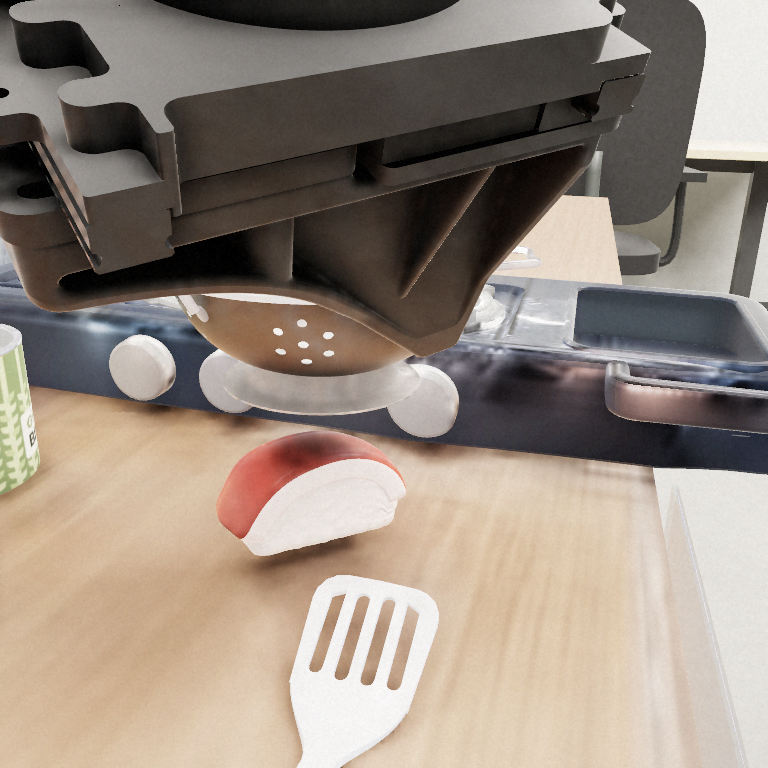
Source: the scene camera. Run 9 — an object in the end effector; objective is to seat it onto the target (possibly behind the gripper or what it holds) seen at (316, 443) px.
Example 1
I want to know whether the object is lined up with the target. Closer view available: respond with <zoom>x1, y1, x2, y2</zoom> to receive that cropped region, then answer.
<zoom>130, 230, 430, 530</zoom>
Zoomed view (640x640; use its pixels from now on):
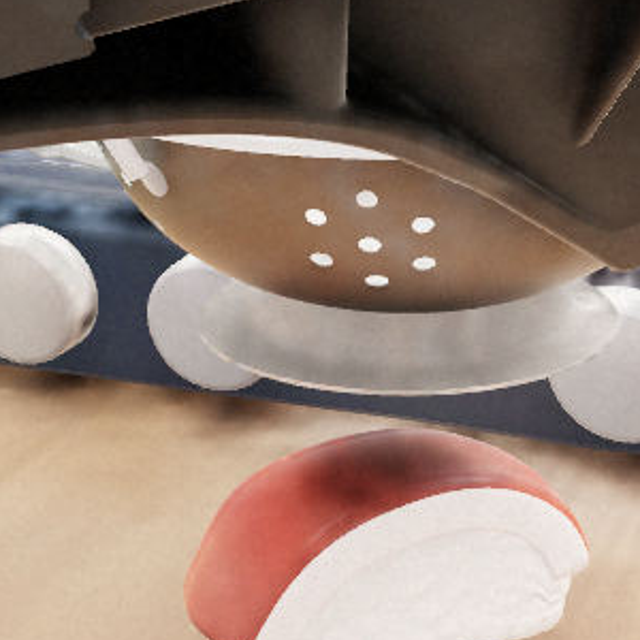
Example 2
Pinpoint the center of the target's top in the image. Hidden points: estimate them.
x=398, y=455
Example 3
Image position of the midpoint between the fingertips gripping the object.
x=633, y=234
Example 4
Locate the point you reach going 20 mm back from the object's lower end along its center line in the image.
x=409, y=185
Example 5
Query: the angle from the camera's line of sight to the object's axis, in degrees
70°
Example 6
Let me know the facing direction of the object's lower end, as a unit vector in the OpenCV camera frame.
[-0.02, 0.94, 0.35]
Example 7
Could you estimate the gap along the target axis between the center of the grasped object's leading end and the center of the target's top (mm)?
19.8 mm
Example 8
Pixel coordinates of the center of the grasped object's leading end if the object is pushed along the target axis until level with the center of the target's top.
x=411, y=444
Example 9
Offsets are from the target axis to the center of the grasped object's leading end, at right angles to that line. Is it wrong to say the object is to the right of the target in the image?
No
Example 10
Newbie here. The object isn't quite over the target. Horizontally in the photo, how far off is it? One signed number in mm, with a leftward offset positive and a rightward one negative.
-1.9 mm
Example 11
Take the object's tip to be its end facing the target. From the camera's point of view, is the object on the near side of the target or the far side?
The far side.
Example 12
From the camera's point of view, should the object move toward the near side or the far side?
Toward the near side.
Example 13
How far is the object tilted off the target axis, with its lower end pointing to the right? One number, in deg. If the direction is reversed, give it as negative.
0
